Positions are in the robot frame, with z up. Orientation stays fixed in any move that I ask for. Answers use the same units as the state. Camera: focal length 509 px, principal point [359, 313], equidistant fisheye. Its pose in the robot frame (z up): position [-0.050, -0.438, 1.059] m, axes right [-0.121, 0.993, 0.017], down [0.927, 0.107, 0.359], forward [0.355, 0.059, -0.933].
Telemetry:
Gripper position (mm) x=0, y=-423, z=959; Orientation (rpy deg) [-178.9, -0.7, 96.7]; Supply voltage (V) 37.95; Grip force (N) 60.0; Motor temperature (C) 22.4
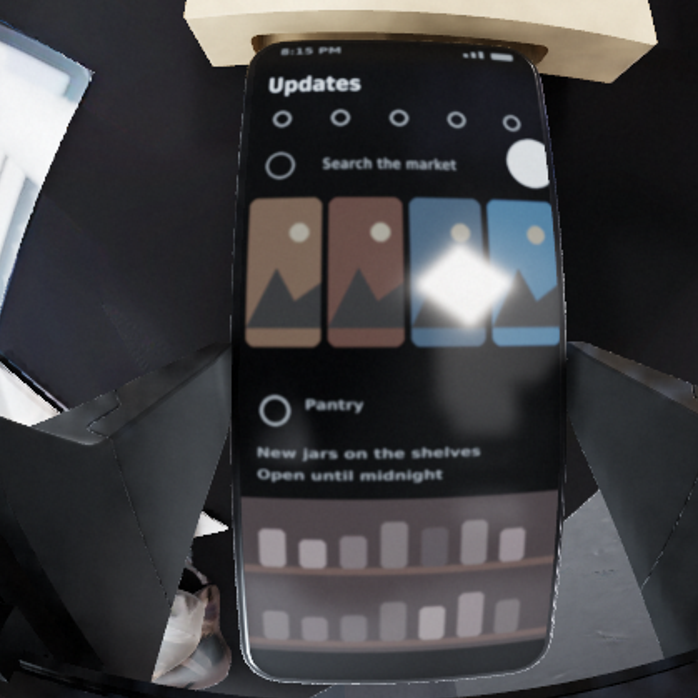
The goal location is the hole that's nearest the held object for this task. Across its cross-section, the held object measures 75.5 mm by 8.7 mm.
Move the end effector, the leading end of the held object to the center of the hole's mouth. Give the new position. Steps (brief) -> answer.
Now at x=0, y=-423, z=959
Move by x=-1, y=2, z=-2
x: 0 - 1 = -1
y: -423 + 2 = -421
z: 959 - 2 = 957
So: x=-1, y=-421, z=957
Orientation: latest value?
[-178.9, -0.7, 96.7]
